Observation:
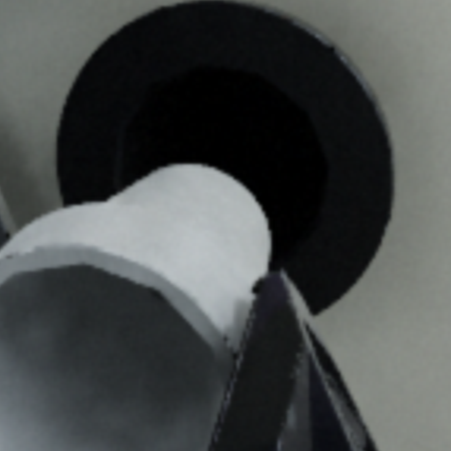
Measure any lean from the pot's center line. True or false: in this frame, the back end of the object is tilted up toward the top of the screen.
False
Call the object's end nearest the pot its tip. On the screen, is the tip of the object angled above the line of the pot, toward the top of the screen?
Yes
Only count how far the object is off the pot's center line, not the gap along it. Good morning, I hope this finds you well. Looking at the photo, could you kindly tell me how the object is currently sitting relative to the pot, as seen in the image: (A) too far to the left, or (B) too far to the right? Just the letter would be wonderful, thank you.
B
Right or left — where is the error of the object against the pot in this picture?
Right
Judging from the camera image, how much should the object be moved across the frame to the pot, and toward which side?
2.6 mm toward the left
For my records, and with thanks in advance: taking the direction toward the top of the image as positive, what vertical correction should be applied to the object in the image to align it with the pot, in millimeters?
+1.9 mm
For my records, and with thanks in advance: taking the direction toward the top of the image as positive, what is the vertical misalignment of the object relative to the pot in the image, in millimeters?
-1.9 mm
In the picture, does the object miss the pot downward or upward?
It misses downward in the picture.
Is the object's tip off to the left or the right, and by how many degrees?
The left, 2°
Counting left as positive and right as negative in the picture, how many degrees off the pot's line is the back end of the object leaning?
-2°
